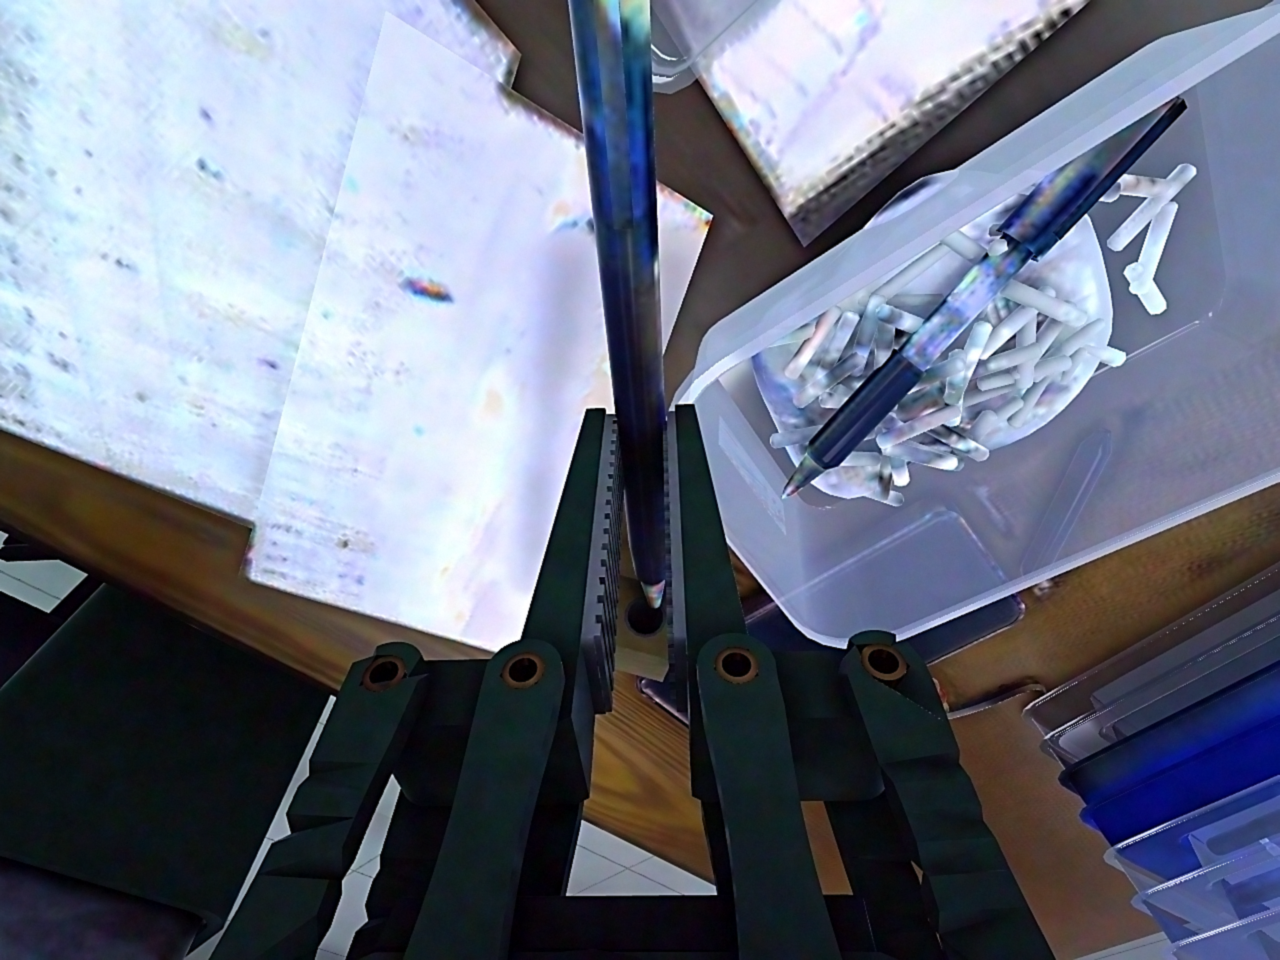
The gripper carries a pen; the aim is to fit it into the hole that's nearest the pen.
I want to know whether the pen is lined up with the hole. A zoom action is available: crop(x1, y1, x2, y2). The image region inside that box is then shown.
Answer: crop(590, 530, 720, 660)
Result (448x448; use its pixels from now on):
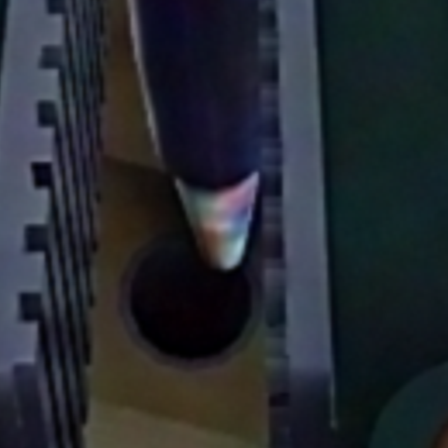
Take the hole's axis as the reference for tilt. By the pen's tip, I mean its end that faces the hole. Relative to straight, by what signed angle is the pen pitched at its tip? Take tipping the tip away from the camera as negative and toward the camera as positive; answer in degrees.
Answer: +14.3°
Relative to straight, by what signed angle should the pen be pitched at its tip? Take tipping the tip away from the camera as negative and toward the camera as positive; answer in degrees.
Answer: -14.3°
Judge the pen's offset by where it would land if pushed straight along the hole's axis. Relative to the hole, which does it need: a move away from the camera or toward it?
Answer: toward
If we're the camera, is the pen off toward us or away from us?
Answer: away from us
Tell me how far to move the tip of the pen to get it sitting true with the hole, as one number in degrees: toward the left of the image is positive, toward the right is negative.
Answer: 11.1°
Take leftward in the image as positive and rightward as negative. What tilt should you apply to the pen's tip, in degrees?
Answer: 11.1°
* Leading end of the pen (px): (223, 263)
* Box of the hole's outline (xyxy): [130, 239, 250, 359]
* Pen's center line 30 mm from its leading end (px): (207, 56)
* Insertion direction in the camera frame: [-0.07, 0.50, 0.87]
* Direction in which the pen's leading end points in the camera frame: [0.06, 0.72, 0.69]
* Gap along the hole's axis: 1 mm
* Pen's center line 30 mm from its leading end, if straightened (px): (255, 145)
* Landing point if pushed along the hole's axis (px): (222, 268)
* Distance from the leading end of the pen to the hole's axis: 4 mm
